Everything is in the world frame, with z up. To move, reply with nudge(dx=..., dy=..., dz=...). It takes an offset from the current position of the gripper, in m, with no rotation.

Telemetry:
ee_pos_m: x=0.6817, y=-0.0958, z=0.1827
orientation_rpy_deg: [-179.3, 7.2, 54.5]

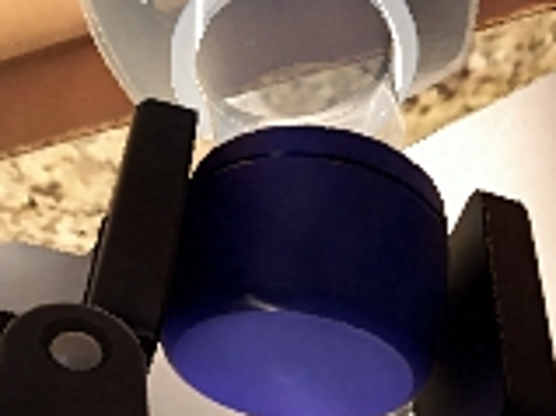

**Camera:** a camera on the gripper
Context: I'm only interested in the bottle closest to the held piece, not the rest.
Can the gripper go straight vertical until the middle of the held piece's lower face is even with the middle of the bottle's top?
nudge(dx=0.0000, dy=0.0000, dz=-0.0079)
